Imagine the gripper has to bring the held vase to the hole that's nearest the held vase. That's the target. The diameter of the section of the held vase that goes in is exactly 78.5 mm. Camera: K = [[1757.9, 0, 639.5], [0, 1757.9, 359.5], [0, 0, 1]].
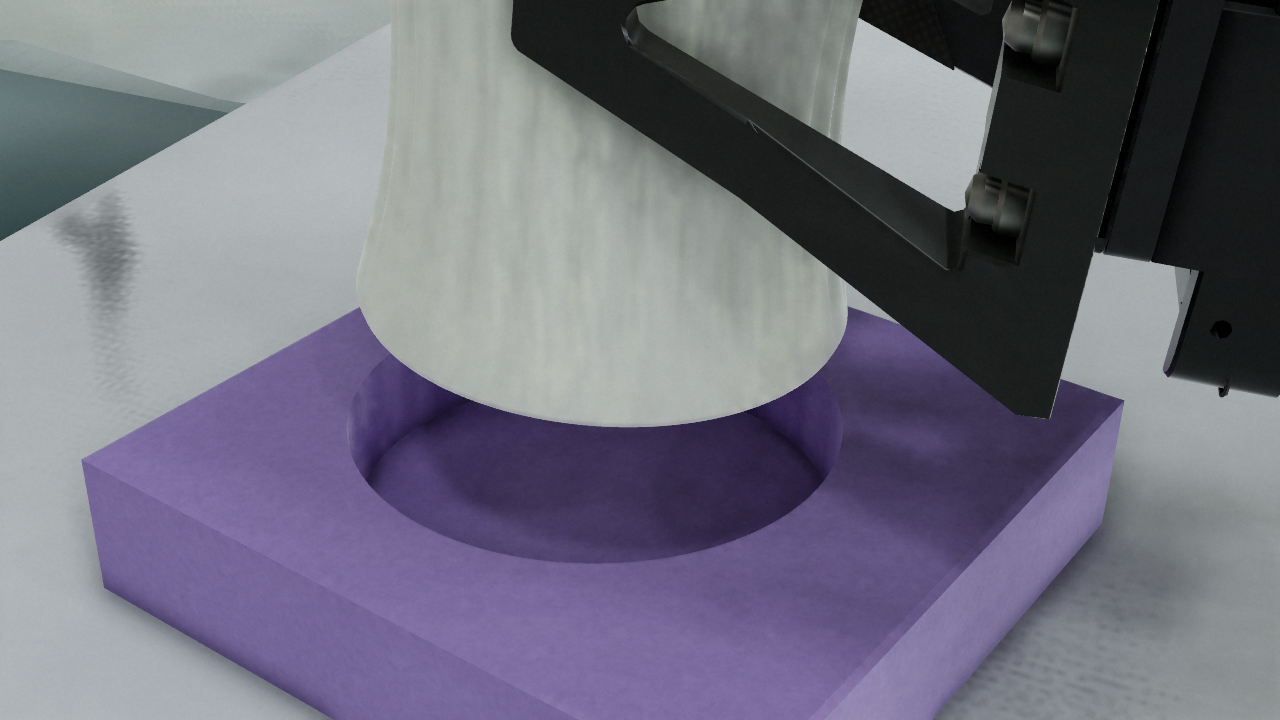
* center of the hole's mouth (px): (595, 413)
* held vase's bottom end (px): (602, 293)
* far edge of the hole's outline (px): (596, 295)
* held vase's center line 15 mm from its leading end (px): (609, 210)
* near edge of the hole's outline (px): (594, 563)
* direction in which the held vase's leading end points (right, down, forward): [-0.08, 0.84, 0.53]
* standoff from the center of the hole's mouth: 20.2 mm
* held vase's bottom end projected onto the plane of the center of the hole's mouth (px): (602, 399)
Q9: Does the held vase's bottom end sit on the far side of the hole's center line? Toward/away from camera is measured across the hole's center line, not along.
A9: yes
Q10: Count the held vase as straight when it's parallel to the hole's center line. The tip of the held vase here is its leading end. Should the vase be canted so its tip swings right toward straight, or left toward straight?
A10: Right
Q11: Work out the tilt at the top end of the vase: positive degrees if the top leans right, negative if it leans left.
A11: +4°
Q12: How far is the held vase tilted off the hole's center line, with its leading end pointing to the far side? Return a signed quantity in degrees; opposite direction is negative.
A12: 1
